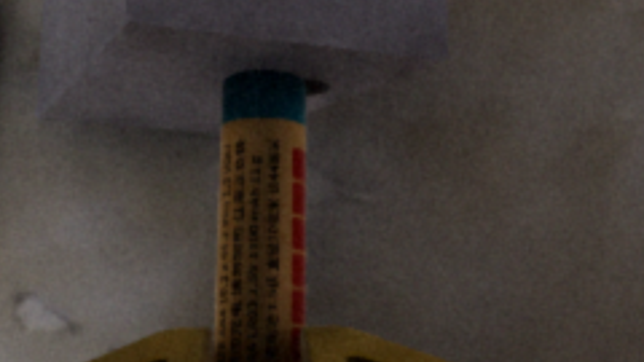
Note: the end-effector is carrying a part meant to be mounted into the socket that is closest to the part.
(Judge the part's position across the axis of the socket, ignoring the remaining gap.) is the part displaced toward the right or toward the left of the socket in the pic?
toward the left
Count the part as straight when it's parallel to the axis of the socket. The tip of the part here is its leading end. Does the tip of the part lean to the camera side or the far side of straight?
It leans to the far side, by 5°.
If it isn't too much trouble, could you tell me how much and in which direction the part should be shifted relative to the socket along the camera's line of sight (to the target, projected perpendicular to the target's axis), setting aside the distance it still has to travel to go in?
9 mm away from the camera
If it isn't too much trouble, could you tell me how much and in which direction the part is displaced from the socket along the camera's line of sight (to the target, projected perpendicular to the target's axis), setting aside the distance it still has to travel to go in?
9 mm toward the camera
